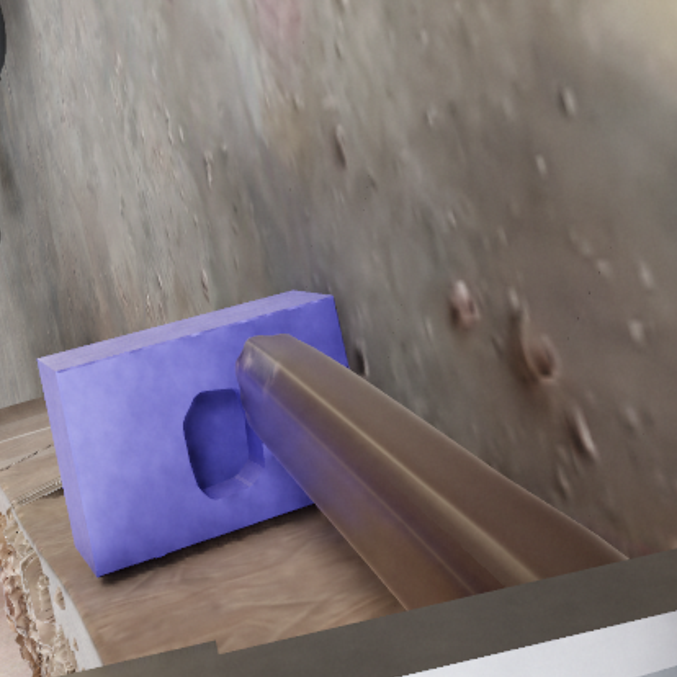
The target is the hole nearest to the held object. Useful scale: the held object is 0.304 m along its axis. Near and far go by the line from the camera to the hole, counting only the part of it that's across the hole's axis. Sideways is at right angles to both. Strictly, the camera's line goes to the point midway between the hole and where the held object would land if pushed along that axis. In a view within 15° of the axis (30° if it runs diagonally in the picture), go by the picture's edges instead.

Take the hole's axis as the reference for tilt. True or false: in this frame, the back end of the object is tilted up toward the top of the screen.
False
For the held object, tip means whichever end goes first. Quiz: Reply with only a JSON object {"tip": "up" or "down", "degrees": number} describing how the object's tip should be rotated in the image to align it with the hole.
{"tip": "down", "degrees": 6}
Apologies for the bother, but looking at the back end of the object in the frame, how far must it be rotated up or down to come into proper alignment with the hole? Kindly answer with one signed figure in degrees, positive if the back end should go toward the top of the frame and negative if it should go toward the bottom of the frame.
+6°
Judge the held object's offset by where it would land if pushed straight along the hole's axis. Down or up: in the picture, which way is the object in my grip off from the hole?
up
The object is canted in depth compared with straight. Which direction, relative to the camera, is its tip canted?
Away from the camera
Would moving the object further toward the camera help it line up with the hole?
Yes
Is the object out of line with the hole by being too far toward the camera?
No
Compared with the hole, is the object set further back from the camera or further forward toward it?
Further back
